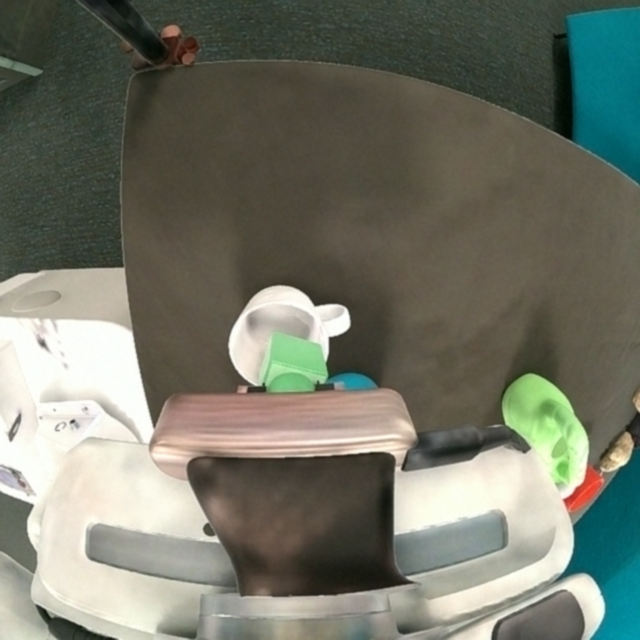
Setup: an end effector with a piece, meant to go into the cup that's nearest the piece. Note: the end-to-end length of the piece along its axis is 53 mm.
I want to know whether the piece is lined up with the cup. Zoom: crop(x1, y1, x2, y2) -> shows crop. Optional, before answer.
crop(180, 240, 400, 460)
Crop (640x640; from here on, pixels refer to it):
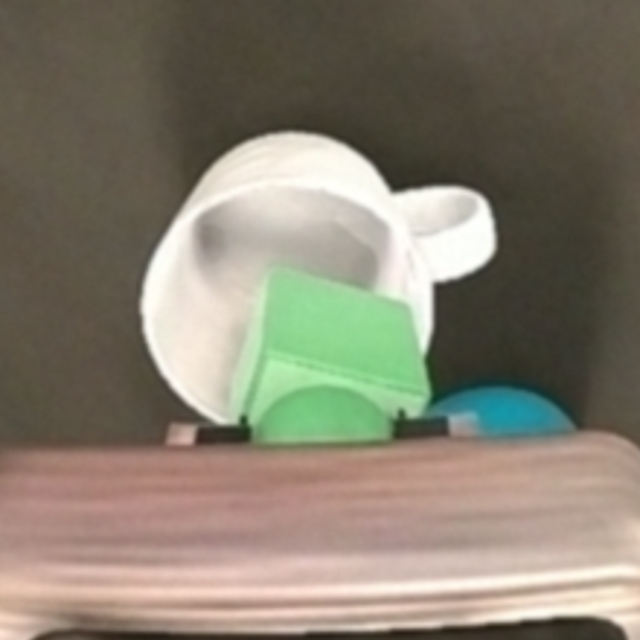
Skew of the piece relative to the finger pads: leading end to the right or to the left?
left
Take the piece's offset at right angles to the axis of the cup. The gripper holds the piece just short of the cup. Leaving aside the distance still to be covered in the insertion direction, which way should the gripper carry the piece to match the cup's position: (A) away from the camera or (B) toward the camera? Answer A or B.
B
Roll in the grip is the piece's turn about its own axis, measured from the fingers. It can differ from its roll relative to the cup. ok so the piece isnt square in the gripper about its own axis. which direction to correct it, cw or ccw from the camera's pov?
ccw
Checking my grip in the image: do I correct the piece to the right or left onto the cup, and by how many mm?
Left, 6.7 mm
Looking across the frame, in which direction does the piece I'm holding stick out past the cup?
To the right.
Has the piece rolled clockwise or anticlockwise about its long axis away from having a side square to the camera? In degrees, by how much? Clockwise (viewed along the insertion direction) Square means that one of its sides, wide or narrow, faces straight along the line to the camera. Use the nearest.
18.9° clockwise
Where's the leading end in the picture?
(320, 345)
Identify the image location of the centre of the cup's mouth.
(289, 318)
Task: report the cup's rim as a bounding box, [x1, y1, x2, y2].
[151, 186, 425, 433]
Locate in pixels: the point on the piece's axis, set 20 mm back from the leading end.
(322, 397)
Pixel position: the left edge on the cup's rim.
(150, 316)
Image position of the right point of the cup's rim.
(428, 319)
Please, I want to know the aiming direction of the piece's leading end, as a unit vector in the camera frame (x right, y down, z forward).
[-0.10, -0.40, 0.91]
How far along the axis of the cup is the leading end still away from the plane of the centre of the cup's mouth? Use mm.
0.8 mm
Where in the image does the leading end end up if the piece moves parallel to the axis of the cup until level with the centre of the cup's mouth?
(320, 343)
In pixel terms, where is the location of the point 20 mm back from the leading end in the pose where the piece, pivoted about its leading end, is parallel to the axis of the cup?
(321, 396)
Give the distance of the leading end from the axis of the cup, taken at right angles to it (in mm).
9.0
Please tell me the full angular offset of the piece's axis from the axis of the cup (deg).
0.5
